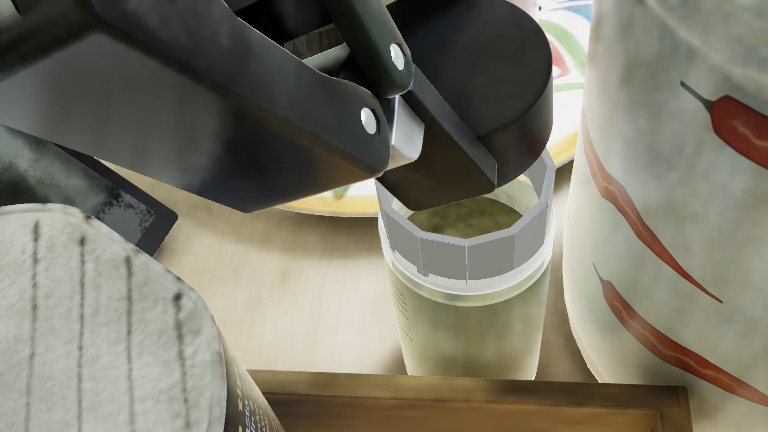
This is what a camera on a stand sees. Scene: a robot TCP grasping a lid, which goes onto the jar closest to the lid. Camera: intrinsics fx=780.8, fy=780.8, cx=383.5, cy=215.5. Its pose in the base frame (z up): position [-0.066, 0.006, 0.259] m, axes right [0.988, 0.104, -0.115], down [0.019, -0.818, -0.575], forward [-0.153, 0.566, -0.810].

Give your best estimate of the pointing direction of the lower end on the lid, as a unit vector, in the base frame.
[0.05, 0.02, -1.00]
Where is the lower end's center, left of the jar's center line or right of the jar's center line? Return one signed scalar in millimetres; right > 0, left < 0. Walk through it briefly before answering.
Lower end at (449, 117), jar at (463, 169)
Gap along the axis ≈ 6.9 mm
Pushed straight on, it lands at (450, 136)
Its miss has a component of 11.3 px left
Scale that way ≈ 4.05 px/mm
Offset = 11.3 / 4.05 = 2.8 mm
=> -2.8
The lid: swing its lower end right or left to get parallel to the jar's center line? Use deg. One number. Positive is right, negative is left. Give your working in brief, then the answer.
Lower end at (449, 117)
20 mm back along its center line: (440, 58)
If it were straight, that would be at (445, 57)
The difference has a component of 4.5 px left
At about 4.47 px/mm, that's 4.5 / 4.47 = 1.0 mm
Its top leans asin(1.0 / 20) = 3° that way, so its lower end points right
=> -3
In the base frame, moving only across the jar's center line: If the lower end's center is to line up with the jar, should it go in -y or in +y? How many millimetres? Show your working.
Move right ≈ 2.8 mm, along [1.00, 0.10, 0.00]
Move away from the camera ≈ -11.0 mm, along [-0.10, 1.00, 0.00]
y: 2.8 × 0.1 + -11.0 × 1.0 = -10.7 mm
=> -y, 10.7 mm
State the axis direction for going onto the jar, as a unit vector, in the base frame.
[0.00, 0.00, -1.00]
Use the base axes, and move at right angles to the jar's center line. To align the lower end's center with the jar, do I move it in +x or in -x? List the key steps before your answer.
Move right ≈ 2.8 mm, along [1.00, 0.10, 0.00]
Move away from the camera ≈ -11.0 mm, along [-0.10, 1.00, 0.00]
x: 2.8 × 1.0 + -11.0 × -0.1 = 3.9 mm
=> +x
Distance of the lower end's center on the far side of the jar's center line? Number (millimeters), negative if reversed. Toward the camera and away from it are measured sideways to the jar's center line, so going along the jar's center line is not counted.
11.0
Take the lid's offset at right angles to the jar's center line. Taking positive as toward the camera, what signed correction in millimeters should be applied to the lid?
+11.0 mm
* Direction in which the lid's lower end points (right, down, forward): [0.16, 0.56, 0.81]
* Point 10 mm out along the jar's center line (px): (462, 142)
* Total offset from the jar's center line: 11.3 mm
